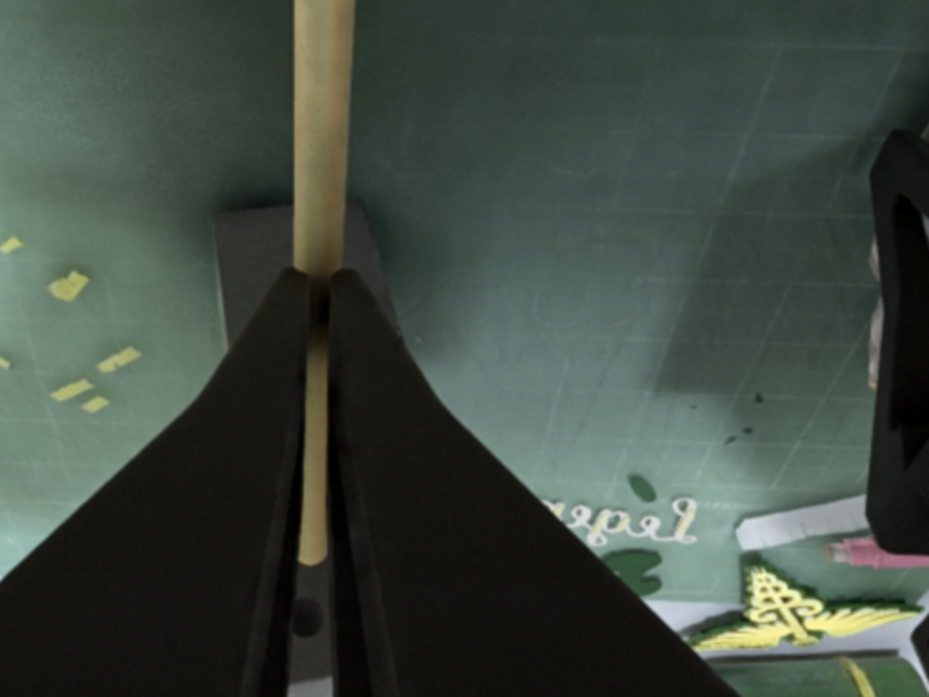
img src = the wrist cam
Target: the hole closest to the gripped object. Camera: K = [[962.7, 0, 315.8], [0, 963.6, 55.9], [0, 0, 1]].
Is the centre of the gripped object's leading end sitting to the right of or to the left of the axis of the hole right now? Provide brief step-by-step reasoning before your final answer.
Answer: Leading end at (310, 548), hole at (305, 617)
Gap along the axis ≈ 19.7 mm
Pushed straight in, it lands at (309, 605)
Its miss has a component of 3.6 px to the right
Scale that way ≈ 6.01 px/mm
Offset = 3.6 / 6.01 = 0.6 mm
=> right
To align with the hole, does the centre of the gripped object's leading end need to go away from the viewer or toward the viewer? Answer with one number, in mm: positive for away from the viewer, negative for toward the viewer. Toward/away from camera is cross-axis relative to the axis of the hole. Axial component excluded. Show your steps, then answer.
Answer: Leading end at (310, 548), hole at (305, 617)
Gap along the axis ≈ 19.7 mm
Pushed straight in, it lands at (309, 605)
Its miss has a component of 12.3 px away from the viewer
Scale that way ≈ 6.43 px/mm
Offset = 12.3 / 6.43 = 1.9 mm
=> -1.9
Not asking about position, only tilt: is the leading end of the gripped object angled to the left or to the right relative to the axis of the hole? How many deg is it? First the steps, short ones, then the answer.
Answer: Leading end at (310, 548)
50 mm back along its center line: (315, 352)
If it were straight, that would be at (313, 354)
The difference has a component of 1.8 px to the right
At about 8.14 px/mm, that's 1.8 / 8.14 = 0.2 mm
Its tail end leans asin(0.2 / 50) = 0° that way
=> 0 degrees
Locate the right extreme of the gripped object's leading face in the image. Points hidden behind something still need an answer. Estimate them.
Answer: (327, 549)
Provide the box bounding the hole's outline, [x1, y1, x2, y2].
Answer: [286, 597, 324, 637]
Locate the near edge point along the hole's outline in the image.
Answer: (305, 637)
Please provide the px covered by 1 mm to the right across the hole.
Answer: 6.0
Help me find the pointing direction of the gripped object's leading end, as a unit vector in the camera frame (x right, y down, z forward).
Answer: [-0.02, 0.79, 0.61]
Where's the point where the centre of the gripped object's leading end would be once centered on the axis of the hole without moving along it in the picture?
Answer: (306, 561)
